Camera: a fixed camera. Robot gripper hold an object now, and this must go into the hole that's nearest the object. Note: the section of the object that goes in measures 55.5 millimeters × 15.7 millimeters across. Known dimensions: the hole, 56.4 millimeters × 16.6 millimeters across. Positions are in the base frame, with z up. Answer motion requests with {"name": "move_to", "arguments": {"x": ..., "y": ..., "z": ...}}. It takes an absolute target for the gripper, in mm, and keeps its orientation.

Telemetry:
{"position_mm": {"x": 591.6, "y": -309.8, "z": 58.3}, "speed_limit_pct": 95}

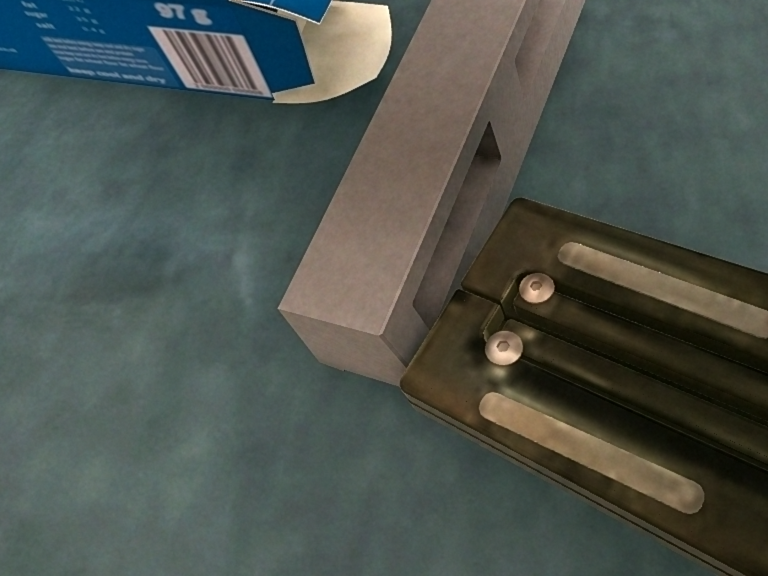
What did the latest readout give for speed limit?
95%
